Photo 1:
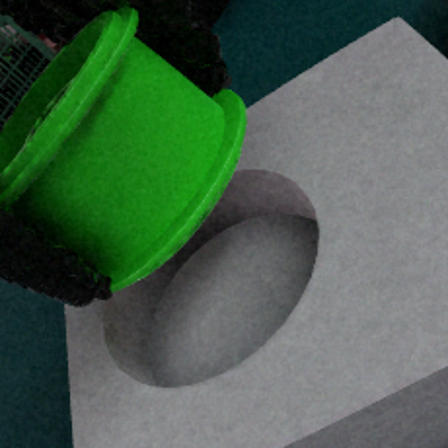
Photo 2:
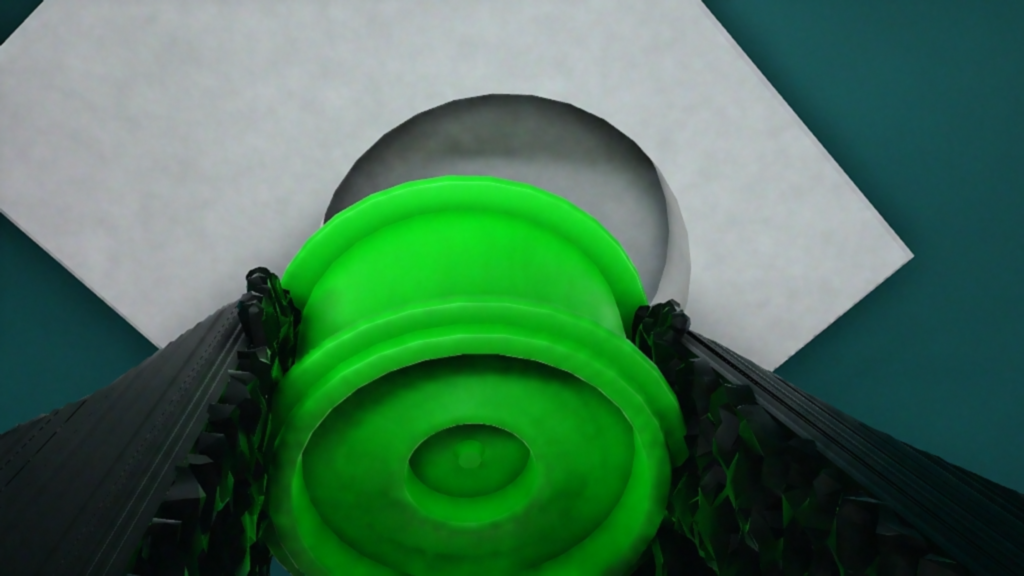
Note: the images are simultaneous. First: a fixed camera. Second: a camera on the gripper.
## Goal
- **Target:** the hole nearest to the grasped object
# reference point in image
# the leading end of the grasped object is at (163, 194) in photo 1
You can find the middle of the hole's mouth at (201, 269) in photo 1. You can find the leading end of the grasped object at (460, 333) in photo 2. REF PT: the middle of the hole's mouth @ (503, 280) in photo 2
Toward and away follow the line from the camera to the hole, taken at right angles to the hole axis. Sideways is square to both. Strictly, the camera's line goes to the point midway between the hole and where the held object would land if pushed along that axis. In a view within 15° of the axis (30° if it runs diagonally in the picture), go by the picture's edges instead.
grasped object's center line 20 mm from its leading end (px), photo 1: (46, 111)
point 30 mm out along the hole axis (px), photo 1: (60, 142)
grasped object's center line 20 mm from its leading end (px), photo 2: (471, 482)
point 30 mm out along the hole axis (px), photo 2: (526, 415)
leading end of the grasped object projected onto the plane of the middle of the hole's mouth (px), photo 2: (457, 285)
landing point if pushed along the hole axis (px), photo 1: (212, 243)
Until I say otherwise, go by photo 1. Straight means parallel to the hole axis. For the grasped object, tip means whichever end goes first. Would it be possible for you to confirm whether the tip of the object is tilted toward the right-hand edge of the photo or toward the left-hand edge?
It is tilted toward the right-hand edge.
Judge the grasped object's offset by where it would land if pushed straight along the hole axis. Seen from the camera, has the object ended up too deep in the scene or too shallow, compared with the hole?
Too deep
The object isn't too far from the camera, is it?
Yes, it is.
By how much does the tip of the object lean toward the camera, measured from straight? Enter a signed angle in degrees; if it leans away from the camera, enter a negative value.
11°
